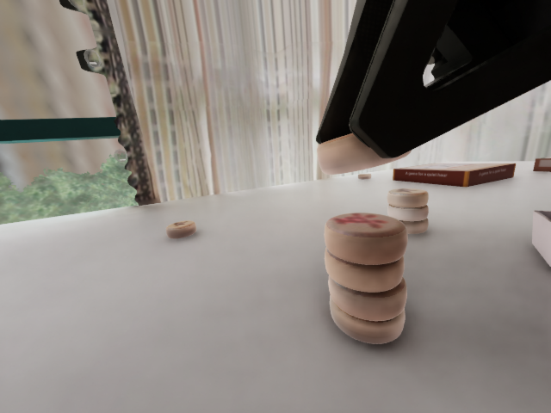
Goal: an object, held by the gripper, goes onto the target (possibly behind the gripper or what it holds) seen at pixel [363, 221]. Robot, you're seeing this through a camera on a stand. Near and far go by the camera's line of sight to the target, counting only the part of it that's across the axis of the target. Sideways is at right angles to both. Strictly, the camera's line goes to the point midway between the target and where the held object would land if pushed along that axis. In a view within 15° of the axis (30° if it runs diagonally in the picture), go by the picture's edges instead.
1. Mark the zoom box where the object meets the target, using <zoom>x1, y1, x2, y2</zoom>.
<zoom>290, 130, 440, 280</zoom>
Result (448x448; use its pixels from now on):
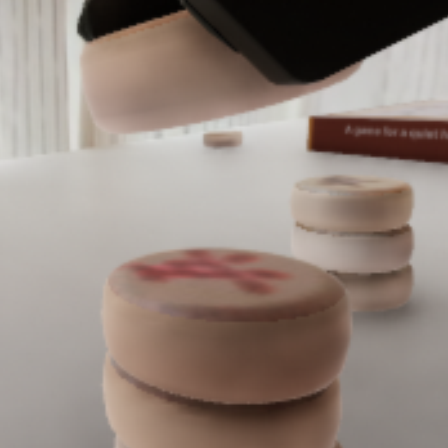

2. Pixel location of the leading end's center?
(220, 103)

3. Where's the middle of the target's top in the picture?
(218, 274)

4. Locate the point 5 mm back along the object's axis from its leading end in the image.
(211, 56)

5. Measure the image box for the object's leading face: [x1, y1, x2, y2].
[98, 68, 367, 138]

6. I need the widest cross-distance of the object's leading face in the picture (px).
277

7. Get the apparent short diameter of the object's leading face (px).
30

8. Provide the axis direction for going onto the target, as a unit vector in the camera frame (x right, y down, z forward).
[0.09, 0.97, 0.24]

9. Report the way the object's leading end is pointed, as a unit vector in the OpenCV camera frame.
[0.27, 0.94, 0.20]

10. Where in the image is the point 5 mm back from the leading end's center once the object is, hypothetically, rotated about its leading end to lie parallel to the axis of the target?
(221, 55)

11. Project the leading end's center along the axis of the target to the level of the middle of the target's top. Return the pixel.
(218, 280)

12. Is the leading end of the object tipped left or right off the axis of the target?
Right

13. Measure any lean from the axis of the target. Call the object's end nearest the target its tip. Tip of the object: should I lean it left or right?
Left.

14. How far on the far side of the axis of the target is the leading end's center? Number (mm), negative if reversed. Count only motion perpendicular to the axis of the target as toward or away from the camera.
-2.1

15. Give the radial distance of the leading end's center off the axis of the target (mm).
2.1
